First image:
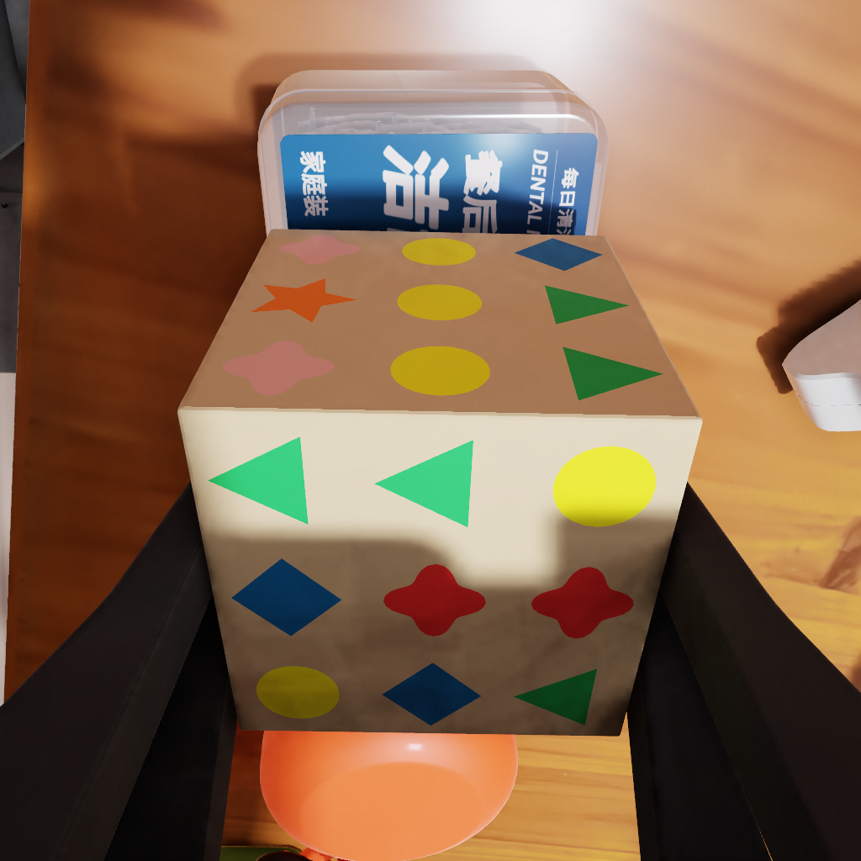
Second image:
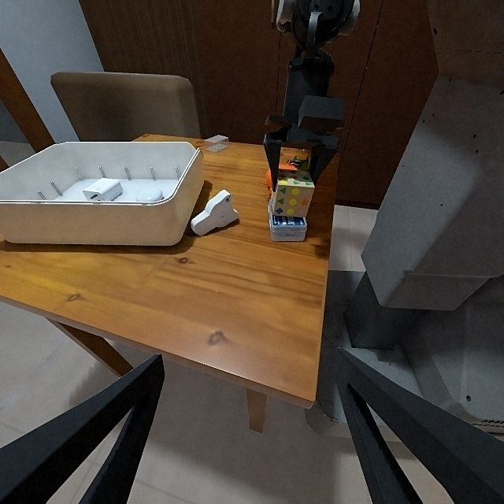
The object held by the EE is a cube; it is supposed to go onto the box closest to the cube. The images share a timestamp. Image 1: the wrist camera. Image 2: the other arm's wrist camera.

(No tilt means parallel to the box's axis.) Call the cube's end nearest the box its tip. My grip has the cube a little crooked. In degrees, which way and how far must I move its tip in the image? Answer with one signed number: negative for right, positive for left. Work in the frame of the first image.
5°

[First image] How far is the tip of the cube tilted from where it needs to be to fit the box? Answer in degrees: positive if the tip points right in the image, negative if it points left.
+5°

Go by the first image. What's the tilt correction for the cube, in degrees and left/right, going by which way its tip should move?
5° left

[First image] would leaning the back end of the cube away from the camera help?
yes

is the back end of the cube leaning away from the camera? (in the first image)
no
